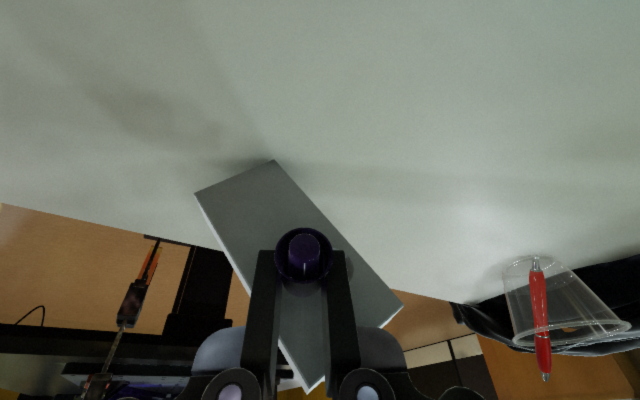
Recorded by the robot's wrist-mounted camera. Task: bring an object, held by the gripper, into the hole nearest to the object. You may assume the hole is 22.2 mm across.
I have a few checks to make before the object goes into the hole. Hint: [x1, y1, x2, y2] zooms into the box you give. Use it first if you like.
[170, 160, 390, 380]
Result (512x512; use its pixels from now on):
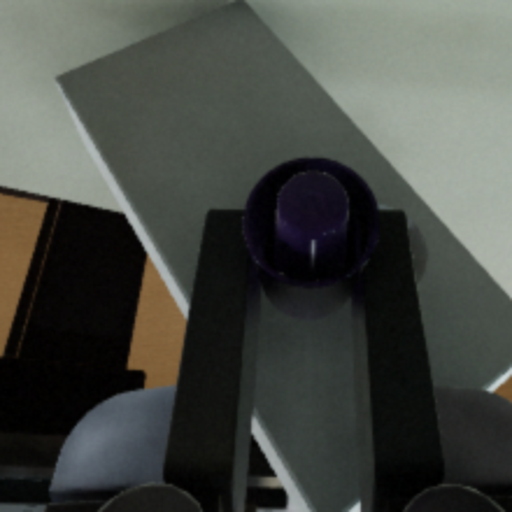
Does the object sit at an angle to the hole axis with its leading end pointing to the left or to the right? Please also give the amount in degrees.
1.1° left
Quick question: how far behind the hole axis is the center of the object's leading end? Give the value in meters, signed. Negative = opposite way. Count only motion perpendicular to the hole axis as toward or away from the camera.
-0.017
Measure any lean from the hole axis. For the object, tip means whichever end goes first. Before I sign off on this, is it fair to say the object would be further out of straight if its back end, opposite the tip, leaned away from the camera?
No
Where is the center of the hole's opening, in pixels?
(375, 250)
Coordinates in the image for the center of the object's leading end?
(309, 270)
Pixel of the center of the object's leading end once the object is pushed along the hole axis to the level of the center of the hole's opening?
(306, 321)
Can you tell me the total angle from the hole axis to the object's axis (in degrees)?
6.8
